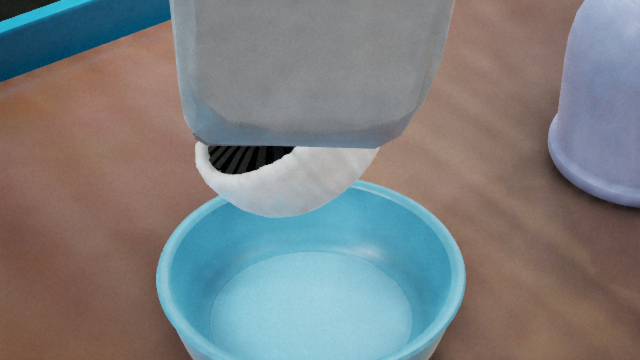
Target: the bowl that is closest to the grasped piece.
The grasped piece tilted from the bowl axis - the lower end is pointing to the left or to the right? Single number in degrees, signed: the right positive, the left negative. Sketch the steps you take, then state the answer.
Lower end at (323, 160)
10 mm back along its center line: (298, 131)
If it were straight, that would be at (323, 125)
The difference has a component of 25.0 px to the left
At about 4.47 px/mm, that's 25.0 / 4.47 = 5.6 mm
Its top leans asin(5.6 / 10) = 34° that way, so its lower end points to the right
Final answer: +34
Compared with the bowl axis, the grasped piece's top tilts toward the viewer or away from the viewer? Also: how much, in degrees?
1 degree toward
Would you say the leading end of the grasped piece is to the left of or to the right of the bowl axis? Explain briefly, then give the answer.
Lower end at (323, 160), bowl at (310, 268)
Gap along the axis ≈ 28.8 mm
Pushed straight in, it lands at (323, 256)
Its miss has a component of 12.5 px to the right
Scale that way ≈ 4.22 px/mm
Offset = 12.5 / 4.22 = 3.0 mm
Final answer: Right
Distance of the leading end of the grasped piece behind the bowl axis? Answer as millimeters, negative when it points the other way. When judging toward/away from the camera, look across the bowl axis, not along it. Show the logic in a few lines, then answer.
Lower end at (323, 160), bowl at (310, 268)
Gap along the axis ≈ 28.8 mm
Pushed straight in, it lands at (323, 256)
Its miss has a component of 11.9 px away from the viewer
Scale that way ≈ 2.77 px/mm
Offset = 11.9 / 2.77 = 4.3 mm
Final answer: +4.3
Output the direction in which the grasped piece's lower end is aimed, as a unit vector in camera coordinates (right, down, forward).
[0.56, 0.65, 0.52]
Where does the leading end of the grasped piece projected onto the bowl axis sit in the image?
(310, 172)
